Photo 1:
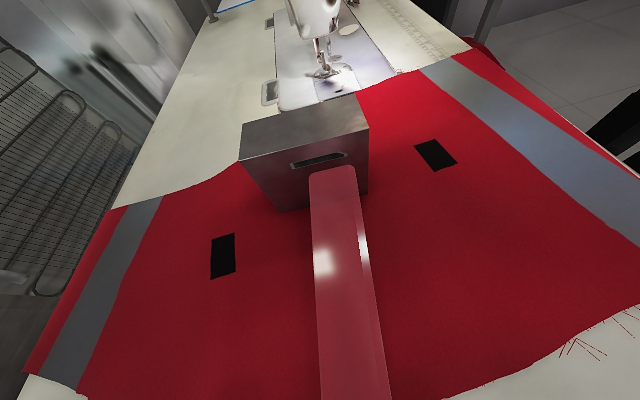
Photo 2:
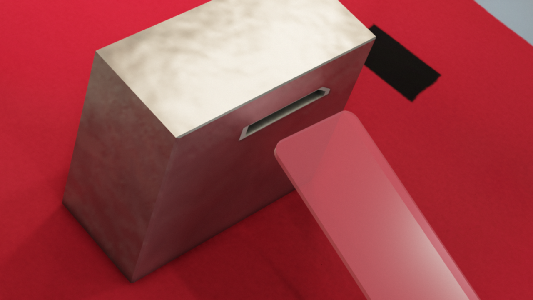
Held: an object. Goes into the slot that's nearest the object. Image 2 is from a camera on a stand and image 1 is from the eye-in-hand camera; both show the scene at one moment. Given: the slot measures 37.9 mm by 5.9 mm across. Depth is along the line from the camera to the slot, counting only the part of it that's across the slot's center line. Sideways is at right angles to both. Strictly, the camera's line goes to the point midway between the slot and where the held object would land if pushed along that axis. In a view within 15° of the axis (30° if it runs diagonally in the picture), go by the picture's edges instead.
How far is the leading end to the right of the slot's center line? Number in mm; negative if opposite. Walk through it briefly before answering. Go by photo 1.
Leading end at [330, 169], slot at [318, 159]
Gap along the axis ≈ 7.2 mm
Pushed straight in, it lands at [329, 162]
Its miss has a component of 9.7 px to the right
Scale that way ≈ 1.34 px/mm
Offset = 9.7 / 1.34 = 7.2 mm
Answer: 7.2
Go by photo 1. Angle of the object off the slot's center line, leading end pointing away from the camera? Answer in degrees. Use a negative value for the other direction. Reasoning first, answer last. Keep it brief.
If it were straight, the object would be seen about 50° from end-on
It's seen about 60° from end-on
Its tail end leans 60 - 50 = 10° further from the camera, so its leading end points nearer to the camera
Answer: -10
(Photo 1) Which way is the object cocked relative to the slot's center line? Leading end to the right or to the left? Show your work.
Leading end at [330, 169]
50 mm back along its center line: [337, 237]
If it were straight, that would be at [344, 231]
The difference has a component of 7.2 px to the left
At about 1.61 px/mm, that's 7.2 / 1.61 = 4.5 mm
Its tail end leans asin(4.5 / 50) = 5° that way, so its leading end points to the right
Answer: Right
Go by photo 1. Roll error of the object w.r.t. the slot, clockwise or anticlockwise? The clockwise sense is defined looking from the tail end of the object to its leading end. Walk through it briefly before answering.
Across its leading end, its midline runs from [310, 174] to [351, 164]
Matched to the slot, that would run from [309, 172] to [352, 166]
So it's rolled about 9° anticlockwise
Answer: Anticlockwise
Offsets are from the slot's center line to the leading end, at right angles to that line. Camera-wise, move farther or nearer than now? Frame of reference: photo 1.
Nearer
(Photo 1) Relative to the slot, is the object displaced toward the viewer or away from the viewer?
Away from the viewer
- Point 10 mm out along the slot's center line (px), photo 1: [320, 170]
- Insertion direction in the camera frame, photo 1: [-0.14, -0.83, 0.54]
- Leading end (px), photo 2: [311, 126]
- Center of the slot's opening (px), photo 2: [287, 110]
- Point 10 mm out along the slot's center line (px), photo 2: [306, 130]
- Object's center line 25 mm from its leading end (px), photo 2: [350, 186]
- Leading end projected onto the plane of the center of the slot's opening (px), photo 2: [297, 112]
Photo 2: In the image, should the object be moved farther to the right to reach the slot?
No
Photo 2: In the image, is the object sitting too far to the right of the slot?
Yes
